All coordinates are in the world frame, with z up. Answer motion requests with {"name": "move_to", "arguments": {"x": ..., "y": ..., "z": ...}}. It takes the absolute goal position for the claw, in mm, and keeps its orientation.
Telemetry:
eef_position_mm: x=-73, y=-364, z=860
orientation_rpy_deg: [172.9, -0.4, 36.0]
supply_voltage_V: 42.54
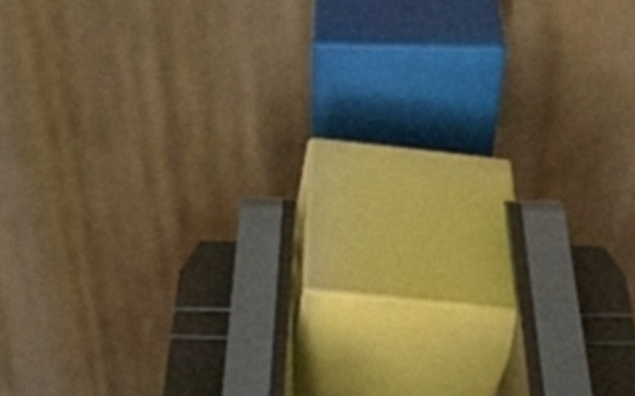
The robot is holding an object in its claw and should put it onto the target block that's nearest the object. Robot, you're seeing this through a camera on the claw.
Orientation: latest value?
[172.9, -0.4, 36.0]
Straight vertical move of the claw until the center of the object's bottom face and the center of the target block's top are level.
{"name": "move_to", "arguments": {"x": -73, "y": -364, "z": 849}}
